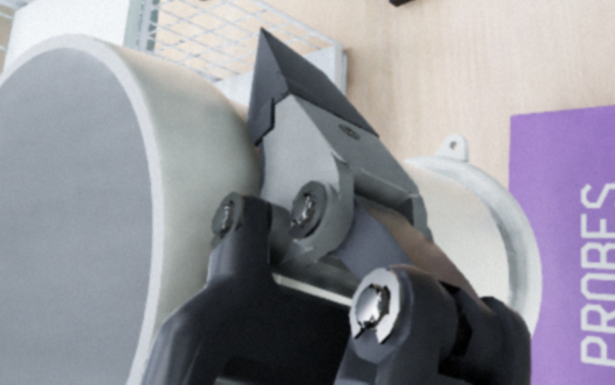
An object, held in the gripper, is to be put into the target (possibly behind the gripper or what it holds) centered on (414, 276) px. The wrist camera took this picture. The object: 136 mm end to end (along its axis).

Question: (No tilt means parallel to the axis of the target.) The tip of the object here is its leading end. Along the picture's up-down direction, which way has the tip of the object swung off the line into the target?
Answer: Upward
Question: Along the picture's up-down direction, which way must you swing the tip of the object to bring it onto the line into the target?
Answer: Downward
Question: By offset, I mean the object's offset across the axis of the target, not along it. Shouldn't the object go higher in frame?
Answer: No
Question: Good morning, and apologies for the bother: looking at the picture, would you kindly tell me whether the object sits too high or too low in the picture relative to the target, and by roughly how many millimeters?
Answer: Too high, by 1.3 mm
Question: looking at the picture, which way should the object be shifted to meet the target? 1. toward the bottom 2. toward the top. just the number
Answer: 1
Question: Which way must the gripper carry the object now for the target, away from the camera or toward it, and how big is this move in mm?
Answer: Away from the camera, 9.6 mm.
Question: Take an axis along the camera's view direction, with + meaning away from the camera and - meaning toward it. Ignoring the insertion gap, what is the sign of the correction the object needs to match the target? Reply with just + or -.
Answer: +
